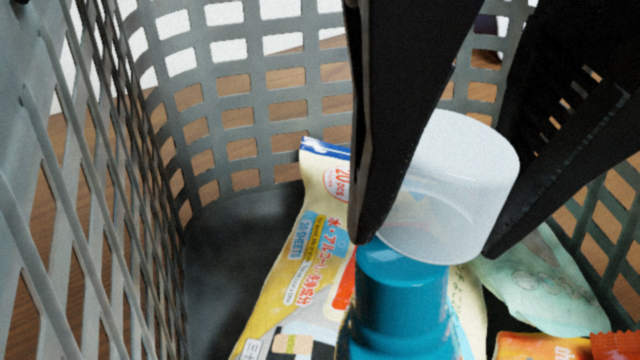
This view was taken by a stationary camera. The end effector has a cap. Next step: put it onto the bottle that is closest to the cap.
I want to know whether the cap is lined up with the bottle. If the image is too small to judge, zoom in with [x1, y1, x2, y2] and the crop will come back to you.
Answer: [290, 60, 550, 320]
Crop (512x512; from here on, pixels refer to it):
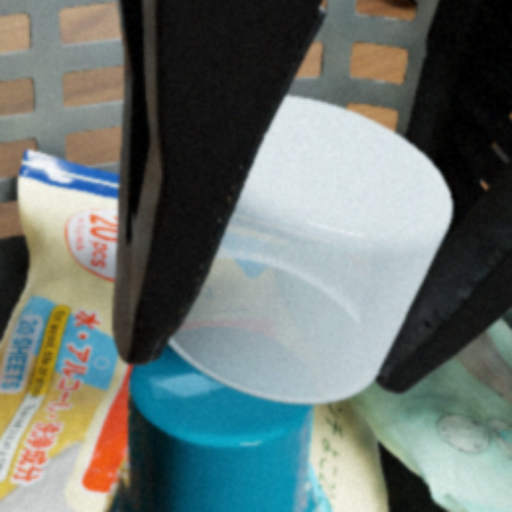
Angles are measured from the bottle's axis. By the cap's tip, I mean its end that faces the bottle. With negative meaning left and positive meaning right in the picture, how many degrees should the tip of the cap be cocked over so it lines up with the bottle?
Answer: 14°
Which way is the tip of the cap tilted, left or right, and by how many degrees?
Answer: Left, 14 degrees
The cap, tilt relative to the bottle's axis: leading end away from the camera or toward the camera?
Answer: toward
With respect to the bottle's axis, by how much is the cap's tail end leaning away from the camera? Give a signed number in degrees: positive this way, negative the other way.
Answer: 2
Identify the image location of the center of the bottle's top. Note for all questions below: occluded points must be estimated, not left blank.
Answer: [221, 377]
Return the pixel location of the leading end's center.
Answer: [262, 324]
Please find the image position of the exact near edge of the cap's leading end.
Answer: [260, 401]
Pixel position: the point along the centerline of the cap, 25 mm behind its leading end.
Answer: [322, 170]
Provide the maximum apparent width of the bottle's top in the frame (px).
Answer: 186 px
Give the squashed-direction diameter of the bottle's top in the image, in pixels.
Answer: 119 px
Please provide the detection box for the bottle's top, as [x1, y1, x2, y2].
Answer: [130, 321, 315, 440]
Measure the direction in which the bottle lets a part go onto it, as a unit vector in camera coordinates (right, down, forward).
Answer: [0.03, 0.82, 0.57]
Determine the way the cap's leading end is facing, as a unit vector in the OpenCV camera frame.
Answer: [-0.22, 0.80, 0.55]
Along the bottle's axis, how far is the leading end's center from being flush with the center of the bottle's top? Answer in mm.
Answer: 9.2 mm
